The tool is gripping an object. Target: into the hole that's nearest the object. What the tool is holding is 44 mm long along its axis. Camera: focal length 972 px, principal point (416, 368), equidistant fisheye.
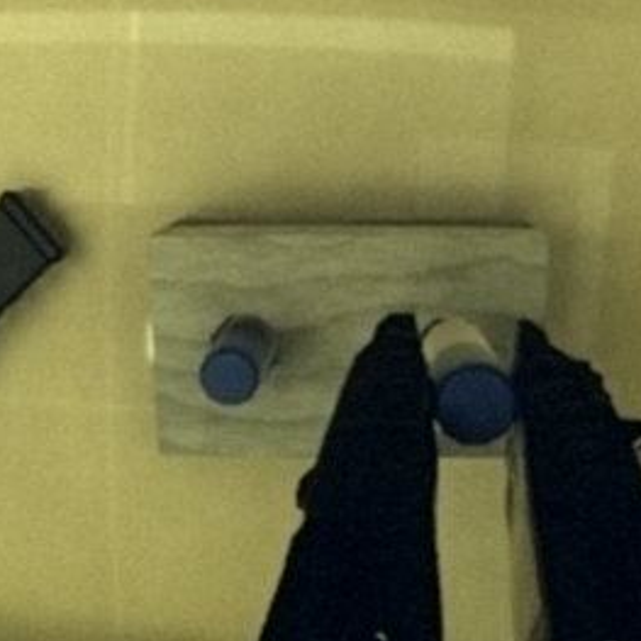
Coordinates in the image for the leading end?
(453, 349)
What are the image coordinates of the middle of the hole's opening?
(449, 350)
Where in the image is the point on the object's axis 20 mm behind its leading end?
(462, 369)
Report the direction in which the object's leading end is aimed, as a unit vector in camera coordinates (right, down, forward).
[-0.01, -0.15, 0.99]
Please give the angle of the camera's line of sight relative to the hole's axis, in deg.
15
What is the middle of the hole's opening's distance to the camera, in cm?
15.2 cm
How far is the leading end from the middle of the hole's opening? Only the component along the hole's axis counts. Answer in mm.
Can't tell exactly when looking along the axis: roughly 2 to 18 mm. A side view would help.
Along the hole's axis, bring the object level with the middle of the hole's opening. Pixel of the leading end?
(448, 332)
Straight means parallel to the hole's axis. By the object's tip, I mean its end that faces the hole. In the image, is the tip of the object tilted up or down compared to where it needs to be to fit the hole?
down
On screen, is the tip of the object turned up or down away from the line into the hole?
down
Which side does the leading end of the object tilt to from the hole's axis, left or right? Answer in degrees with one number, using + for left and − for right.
-1
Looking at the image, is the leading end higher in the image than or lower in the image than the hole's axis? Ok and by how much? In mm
2.9 mm higher
